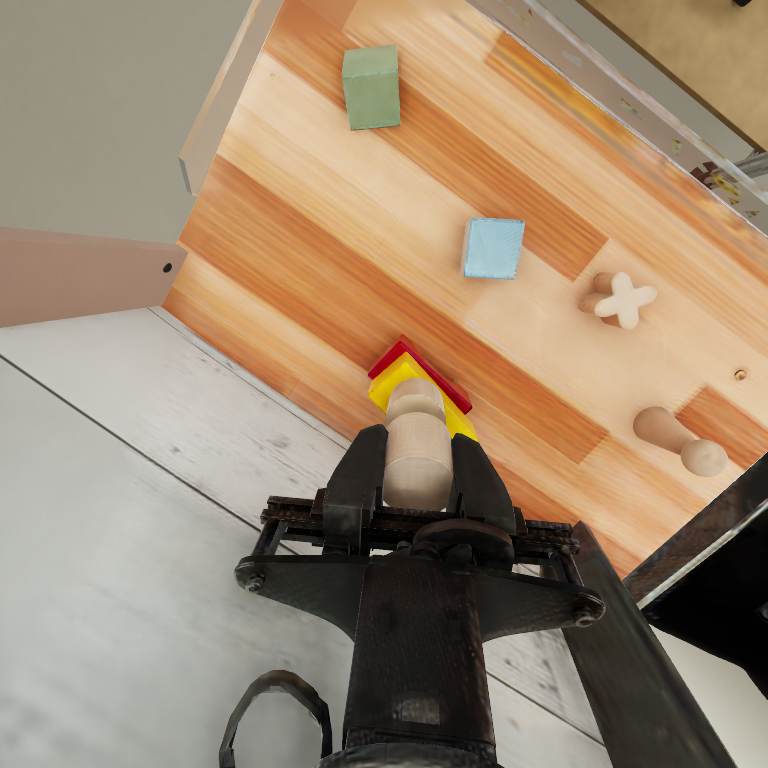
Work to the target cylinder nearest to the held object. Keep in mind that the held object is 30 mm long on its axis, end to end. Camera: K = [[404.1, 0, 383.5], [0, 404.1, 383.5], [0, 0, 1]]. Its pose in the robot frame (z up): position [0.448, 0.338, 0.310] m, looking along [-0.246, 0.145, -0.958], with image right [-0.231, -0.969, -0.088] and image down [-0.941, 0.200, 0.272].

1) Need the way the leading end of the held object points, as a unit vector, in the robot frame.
[0.19, -0.03, -0.98]
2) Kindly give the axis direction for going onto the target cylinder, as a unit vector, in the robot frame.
[0.00, 0.00, -1.00]
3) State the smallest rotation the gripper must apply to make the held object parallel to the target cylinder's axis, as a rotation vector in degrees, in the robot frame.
[2, 11, 0]
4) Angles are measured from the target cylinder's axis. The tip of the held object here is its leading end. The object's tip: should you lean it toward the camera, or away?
away
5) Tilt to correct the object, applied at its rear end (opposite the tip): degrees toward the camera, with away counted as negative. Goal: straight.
11°
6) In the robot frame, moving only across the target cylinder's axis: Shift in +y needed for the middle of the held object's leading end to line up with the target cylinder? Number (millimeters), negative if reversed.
0.3
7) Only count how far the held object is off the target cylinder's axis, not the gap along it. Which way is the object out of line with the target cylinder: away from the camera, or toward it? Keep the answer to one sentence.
It is out of line away from the camera.
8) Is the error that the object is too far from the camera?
Yes
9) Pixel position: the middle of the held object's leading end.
[416, 440]
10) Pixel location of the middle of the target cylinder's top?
[415, 423]
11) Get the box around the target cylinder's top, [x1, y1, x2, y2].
[384, 394, 445, 451]
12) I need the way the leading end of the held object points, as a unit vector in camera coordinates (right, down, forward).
[0.07, -0.46, 0.89]
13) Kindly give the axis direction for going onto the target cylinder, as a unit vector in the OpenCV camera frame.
[0.09, -0.27, 0.96]
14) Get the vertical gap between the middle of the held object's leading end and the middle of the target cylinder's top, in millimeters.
13.0 mm
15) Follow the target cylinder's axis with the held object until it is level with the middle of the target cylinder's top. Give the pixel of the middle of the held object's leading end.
[417, 428]
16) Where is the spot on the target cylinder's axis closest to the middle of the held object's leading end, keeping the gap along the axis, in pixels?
[414, 434]
